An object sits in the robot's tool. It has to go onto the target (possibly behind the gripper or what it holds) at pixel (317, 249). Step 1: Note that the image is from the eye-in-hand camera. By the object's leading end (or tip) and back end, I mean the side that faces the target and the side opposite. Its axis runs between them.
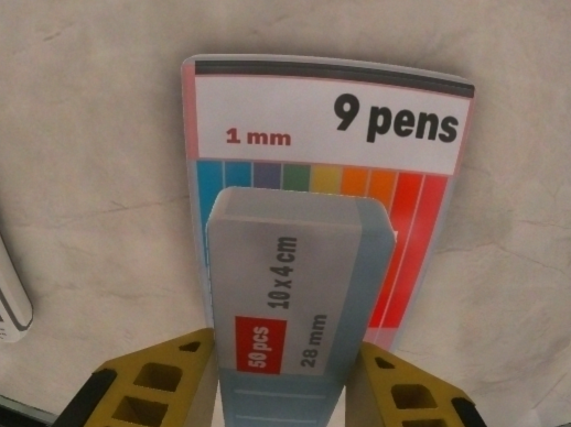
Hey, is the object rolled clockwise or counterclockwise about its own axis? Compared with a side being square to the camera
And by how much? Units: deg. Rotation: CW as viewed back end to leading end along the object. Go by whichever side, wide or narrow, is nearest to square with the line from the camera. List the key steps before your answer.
Across its leading end, its midline runs from x=223, y=329 to x=346, y=338
Square to the camera, that would run from x=223, y=331 to x=347, y=336
So it's rolled about 3° clockwise
Answer: 3 degrees clockwise

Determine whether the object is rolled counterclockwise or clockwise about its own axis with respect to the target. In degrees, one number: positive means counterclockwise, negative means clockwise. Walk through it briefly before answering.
Across its leading end, its midline runs from x=223, y=329 to x=346, y=338
Matched to the target, that would run from x=223, y=330 to x=347, y=337
So it's rolled about 2° clockwise
Answer: -2

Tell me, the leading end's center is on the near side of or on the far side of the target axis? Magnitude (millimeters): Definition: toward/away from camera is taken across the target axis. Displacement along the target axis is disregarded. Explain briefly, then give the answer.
Leading end at x=285, y=334, target at x=317, y=249
Gap along the axis ≈ 40.6 mm
Pushed straight on, it lands at x=289, y=254
Its miss has a component of 4.7 px to the far side
Scale that way ≈ 2.06 px/mm
Offset = 4.7 / 2.06 = 2.3 mm
Answer: 2.3 mm to the far side

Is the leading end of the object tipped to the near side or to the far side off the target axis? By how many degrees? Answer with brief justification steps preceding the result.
Leading end at x=285, y=334
10 mm back along its center line: x=284, y=361
If it were straight, that would be at x=284, y=361
The difference has a component of 0.5 px to the far side
At about 2.0 px/mm, that's 0.5 / 2.0 = 0.2 mm
Its back end leans asin(0.2 / 10) = 1° that way, so its leading end points to the near side
Answer: 1 degree to the near side

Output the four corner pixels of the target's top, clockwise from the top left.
x=179, y=58, x=480, y=84, x=393, y=359, x=208, y=350

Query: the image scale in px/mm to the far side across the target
2.1

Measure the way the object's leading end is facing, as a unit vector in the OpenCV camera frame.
[0.06, -0.57, 0.82]
